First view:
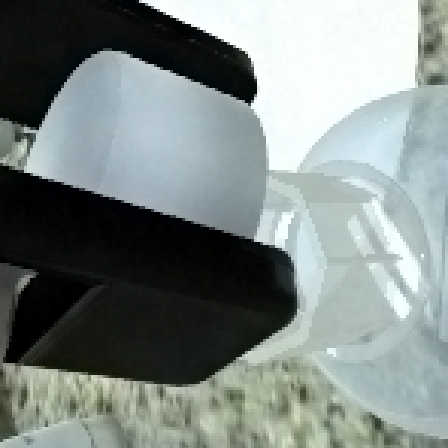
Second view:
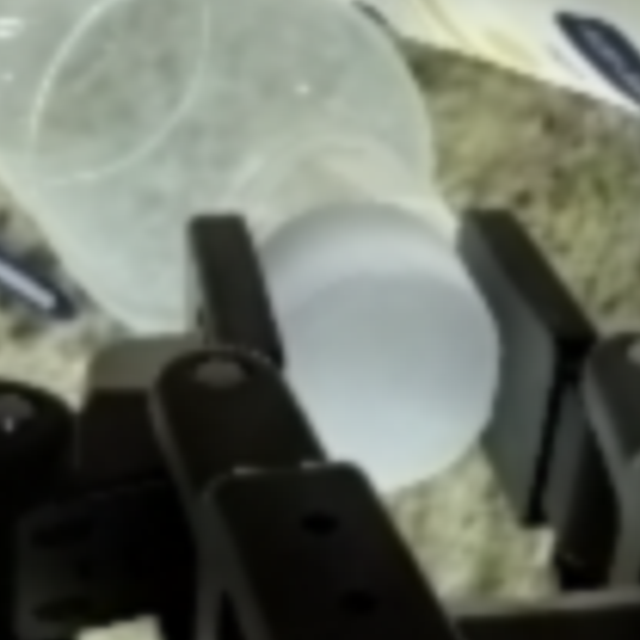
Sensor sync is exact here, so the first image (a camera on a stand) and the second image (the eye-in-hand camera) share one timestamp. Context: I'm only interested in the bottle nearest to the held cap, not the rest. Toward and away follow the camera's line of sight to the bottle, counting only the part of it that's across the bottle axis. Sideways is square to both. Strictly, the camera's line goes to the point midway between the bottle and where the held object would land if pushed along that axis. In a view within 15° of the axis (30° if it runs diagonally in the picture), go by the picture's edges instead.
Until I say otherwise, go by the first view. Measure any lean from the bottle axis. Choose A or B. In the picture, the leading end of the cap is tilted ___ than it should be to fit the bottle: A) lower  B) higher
A

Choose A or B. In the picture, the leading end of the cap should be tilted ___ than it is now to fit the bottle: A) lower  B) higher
B

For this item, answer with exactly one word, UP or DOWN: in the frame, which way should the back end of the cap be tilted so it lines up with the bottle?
DOWN

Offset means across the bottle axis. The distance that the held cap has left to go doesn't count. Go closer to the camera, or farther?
Closer.

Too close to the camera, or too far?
Too far.

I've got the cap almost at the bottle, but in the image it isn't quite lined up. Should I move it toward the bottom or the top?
bottom

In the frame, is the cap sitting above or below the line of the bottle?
Above

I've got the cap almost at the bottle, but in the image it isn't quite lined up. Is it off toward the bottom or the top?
top

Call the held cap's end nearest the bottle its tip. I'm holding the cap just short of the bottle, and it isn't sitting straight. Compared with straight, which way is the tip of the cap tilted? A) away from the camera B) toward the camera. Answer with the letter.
B

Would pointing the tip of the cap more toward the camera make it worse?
Yes
